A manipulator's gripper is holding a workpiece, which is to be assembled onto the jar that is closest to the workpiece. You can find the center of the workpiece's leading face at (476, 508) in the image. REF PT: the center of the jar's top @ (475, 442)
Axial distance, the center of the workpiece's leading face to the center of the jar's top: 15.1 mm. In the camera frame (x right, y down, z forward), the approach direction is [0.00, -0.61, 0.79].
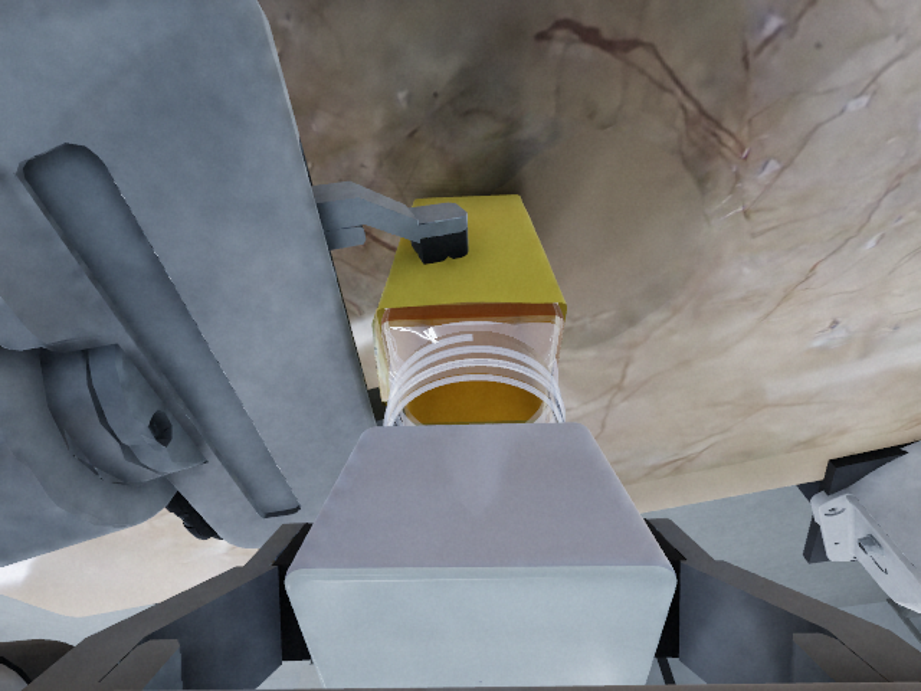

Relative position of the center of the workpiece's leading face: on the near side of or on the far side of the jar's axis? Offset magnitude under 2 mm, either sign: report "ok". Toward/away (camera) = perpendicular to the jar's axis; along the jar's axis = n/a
Far side

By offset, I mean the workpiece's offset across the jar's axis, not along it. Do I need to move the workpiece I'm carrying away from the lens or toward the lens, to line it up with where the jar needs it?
I need to move it toward the lens.

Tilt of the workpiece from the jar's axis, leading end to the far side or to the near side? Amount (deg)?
Far side, 13°

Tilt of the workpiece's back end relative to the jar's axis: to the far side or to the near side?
Near side

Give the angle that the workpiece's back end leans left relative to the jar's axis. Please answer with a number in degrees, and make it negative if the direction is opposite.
1

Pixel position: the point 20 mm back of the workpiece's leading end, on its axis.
(478, 590)

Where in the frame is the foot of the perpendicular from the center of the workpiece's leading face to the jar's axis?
(477, 494)

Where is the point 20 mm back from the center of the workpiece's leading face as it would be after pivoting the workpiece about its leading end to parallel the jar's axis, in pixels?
(479, 601)

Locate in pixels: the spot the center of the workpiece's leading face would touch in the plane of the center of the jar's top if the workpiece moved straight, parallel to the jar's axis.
(474, 456)
